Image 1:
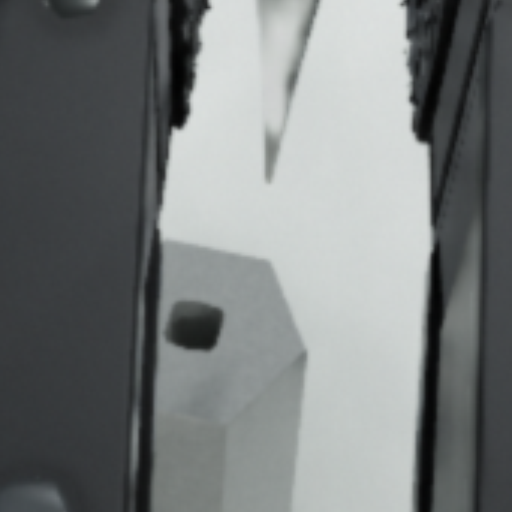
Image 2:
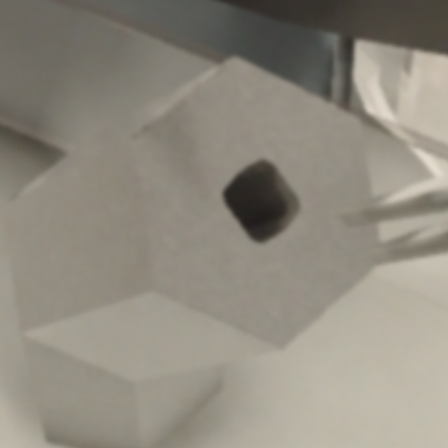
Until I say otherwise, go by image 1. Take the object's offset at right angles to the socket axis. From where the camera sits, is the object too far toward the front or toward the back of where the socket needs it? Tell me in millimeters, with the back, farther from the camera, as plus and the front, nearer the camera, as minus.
+2.3 mm

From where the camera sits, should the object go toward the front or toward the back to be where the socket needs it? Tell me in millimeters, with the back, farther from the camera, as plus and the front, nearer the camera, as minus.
-2.3 mm

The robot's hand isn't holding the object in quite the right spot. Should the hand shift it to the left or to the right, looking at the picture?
It should shift it to the left.
